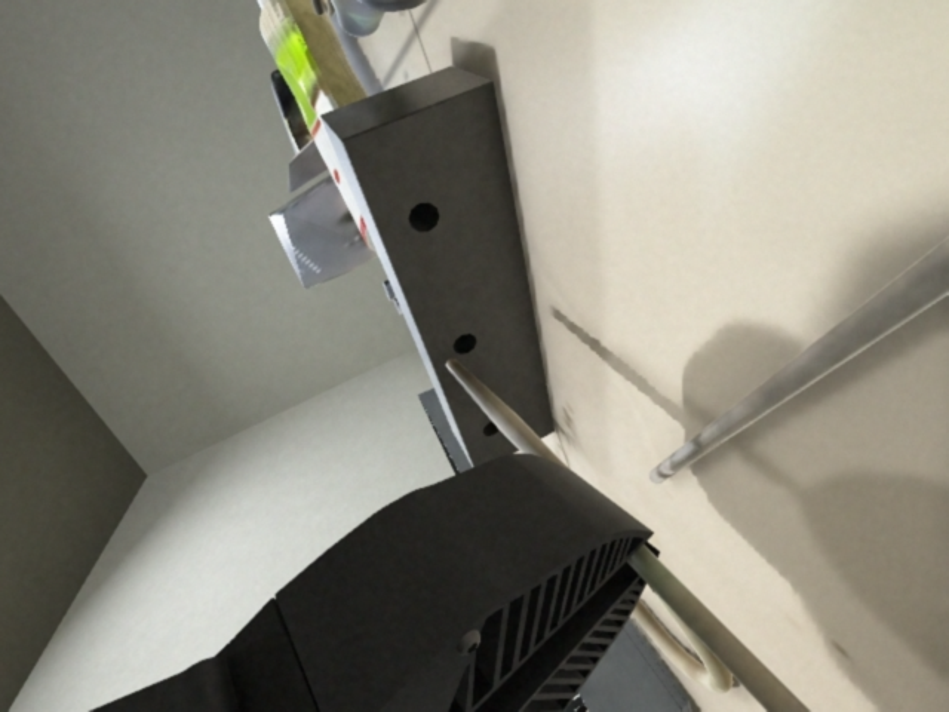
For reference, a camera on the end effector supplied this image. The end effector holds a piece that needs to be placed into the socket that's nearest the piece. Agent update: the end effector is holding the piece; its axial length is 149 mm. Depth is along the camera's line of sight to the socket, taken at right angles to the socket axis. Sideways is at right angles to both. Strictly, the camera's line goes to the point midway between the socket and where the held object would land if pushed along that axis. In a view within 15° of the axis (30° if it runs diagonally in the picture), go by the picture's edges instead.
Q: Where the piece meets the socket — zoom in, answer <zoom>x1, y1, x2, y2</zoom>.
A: <zoom>360, 300, 510, 450</zoom>
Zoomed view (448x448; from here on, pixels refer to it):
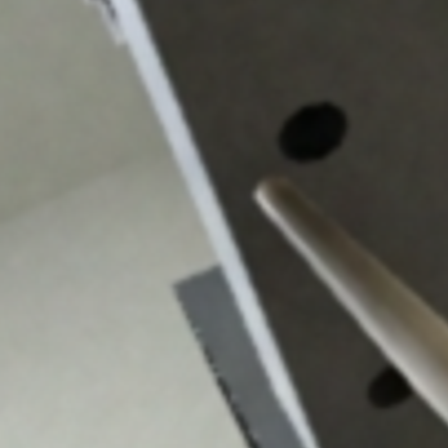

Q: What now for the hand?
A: Tilt the piece's back end 7° left and 5° to the far side, pivoting on its leading end. Move the piece 7.9 mm right and 5.6 mm to the far side. Then guide it straight in.
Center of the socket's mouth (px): (313, 133)
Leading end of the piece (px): (272, 191)
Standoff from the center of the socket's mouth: 10.3 mm
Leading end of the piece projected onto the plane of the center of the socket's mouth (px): (240, 141)
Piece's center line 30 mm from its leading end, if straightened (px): (385, 366)
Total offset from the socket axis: 9.6 mm
